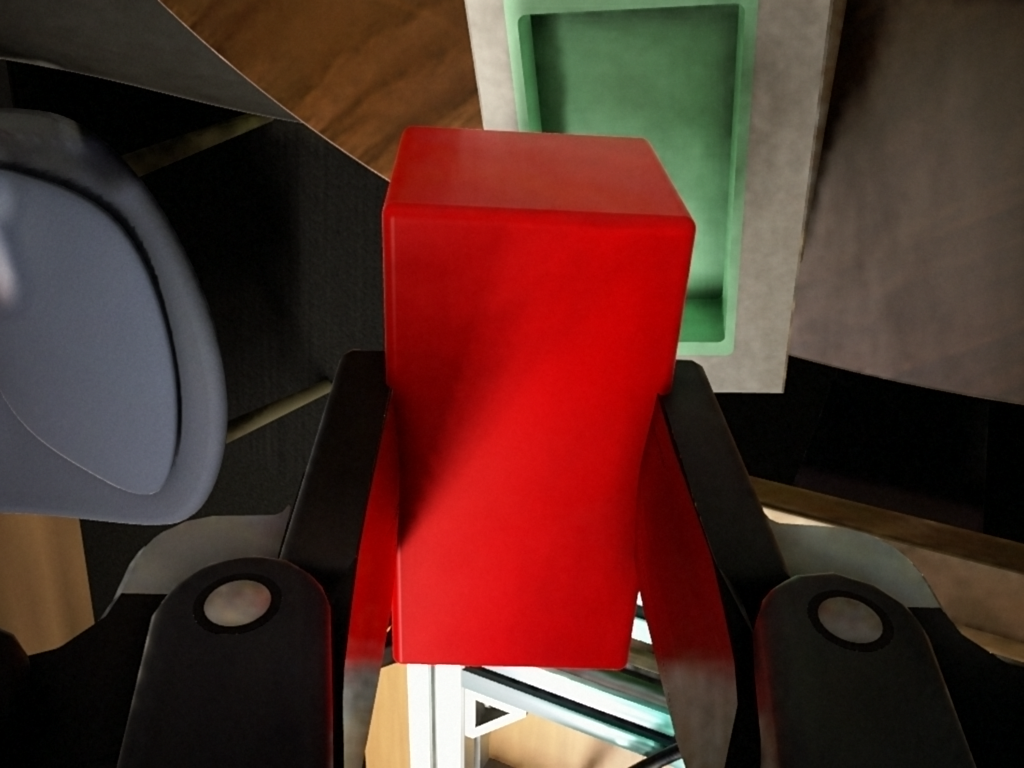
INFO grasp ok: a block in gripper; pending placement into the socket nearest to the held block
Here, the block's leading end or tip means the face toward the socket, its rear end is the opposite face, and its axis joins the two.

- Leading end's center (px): (515, 351)
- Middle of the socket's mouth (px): (633, 199)
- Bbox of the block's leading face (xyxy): [402, 123, 651, 527]
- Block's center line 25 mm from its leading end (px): (520, 458)
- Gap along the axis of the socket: 37 mm
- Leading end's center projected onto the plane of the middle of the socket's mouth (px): (543, 198)
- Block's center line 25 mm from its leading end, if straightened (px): (488, 497)
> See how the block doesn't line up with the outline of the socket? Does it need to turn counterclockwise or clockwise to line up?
counterclockwise
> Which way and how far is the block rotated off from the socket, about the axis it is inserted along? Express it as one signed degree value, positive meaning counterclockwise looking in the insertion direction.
-9°
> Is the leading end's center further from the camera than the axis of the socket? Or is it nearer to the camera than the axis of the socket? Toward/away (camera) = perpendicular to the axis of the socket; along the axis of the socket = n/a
Further
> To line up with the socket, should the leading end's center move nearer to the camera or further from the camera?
Nearer
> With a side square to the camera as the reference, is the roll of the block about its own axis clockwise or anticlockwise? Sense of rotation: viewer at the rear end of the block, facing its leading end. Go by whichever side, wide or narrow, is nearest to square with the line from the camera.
Clockwise
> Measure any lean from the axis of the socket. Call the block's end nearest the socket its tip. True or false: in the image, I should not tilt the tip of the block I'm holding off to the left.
True
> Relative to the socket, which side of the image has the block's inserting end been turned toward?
Left
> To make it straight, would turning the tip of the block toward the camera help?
Yes
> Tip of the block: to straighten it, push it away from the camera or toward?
Toward
